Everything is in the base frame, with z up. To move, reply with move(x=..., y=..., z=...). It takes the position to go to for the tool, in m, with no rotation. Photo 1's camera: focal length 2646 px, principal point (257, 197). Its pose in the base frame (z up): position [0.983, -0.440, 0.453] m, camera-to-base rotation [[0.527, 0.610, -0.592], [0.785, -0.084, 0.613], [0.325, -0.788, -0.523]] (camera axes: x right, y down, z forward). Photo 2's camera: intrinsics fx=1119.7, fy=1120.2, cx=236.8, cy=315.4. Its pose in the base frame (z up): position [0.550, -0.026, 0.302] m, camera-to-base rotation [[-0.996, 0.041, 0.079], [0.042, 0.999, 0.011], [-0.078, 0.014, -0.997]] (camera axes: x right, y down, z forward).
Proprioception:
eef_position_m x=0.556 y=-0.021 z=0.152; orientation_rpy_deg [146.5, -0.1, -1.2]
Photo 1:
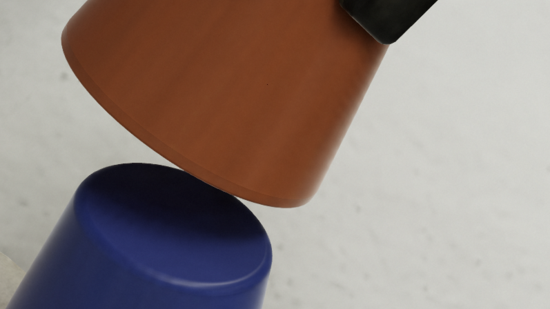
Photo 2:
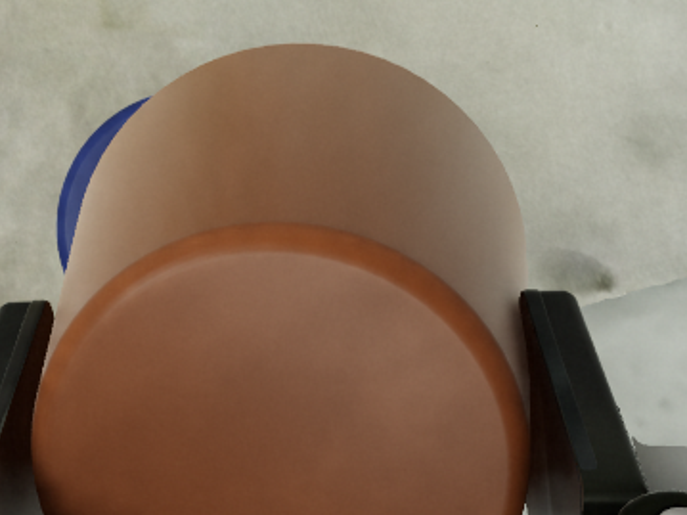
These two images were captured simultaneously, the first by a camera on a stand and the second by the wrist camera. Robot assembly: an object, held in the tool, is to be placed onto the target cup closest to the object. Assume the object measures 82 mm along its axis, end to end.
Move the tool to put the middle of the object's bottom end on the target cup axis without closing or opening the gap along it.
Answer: move(x=0.577, y=-0.031, z=0.152)
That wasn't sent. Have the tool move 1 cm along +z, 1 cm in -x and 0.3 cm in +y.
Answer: move(x=0.546, y=-0.018, z=0.162)
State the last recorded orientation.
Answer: [146.5, -0.1, -1.2]
